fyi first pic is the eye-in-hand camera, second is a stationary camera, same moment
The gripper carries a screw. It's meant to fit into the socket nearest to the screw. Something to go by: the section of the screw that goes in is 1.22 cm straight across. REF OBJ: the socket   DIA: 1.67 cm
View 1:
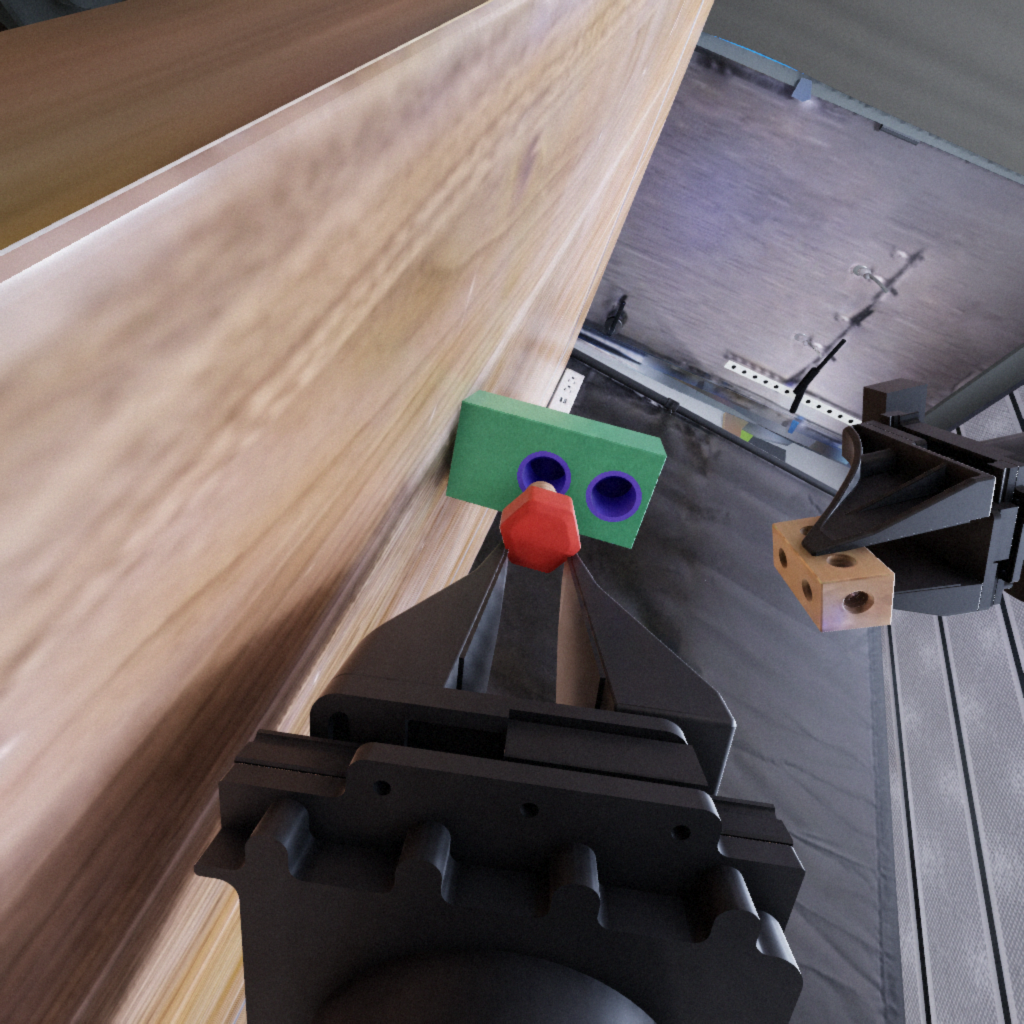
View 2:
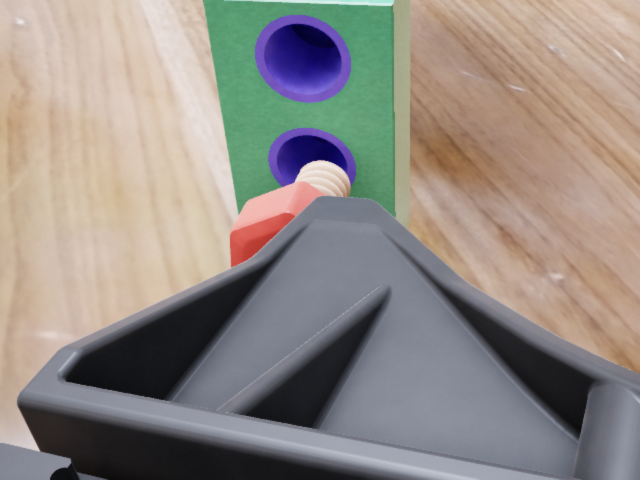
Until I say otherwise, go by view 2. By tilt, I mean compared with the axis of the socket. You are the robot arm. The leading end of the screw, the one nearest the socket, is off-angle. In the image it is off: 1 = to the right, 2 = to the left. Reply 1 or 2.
1
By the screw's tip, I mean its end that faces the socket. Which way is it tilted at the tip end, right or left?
right
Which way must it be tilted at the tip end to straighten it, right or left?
left
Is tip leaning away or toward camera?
away
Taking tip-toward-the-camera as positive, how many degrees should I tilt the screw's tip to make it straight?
7 degrees
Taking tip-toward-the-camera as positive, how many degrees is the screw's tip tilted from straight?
-7 degrees
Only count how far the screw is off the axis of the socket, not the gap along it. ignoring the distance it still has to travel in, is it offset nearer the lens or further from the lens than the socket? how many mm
nearer the lens, 2 mm
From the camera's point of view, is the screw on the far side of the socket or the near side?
The near side
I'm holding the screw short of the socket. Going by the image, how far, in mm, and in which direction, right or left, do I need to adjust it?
4 mm, left
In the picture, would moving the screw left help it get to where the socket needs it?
Yes
